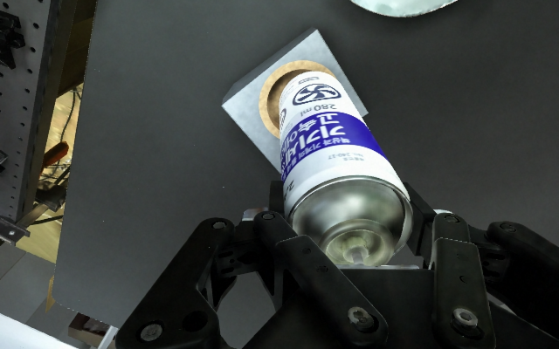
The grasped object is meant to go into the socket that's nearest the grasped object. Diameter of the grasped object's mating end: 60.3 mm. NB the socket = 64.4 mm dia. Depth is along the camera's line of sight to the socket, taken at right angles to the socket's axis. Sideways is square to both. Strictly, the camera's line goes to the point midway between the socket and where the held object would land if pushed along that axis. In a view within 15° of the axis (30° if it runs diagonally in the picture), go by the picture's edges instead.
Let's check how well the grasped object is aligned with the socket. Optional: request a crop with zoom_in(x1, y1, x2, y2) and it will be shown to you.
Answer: zoom_in(170, 0, 480, 310)
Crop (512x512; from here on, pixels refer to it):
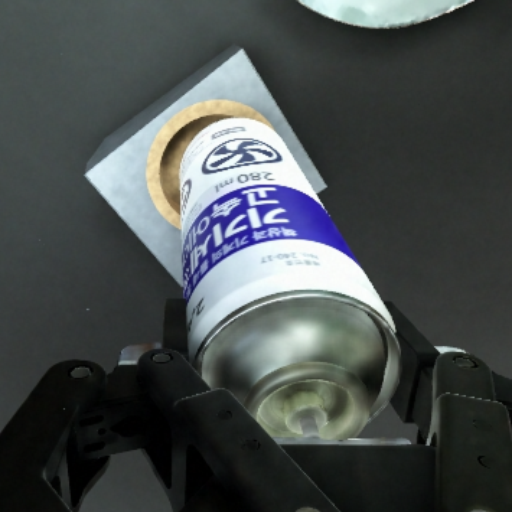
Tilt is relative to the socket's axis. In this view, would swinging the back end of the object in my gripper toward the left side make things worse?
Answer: Yes
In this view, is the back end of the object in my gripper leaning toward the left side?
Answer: Yes
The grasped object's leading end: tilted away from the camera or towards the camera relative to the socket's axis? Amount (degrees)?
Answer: 1° towards
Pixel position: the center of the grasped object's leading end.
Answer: (234, 171)
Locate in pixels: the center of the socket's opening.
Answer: (215, 173)
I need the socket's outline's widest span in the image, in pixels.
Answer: 115
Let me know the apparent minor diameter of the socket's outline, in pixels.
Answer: 108
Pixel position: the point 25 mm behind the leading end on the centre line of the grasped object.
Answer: (239, 188)
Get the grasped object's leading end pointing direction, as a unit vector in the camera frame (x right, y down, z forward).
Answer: [-0.01, -0.54, 0.84]
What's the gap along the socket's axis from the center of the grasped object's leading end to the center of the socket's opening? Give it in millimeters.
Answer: Unclear from this far: probably 0 to 28 mm. A closer look would settle it.
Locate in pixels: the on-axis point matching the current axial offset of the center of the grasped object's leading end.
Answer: (218, 177)
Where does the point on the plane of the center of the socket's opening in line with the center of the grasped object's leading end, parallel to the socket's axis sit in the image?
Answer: (231, 166)
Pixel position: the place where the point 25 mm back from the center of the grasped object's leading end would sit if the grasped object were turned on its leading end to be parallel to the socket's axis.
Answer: (242, 185)
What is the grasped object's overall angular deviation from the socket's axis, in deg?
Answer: 5
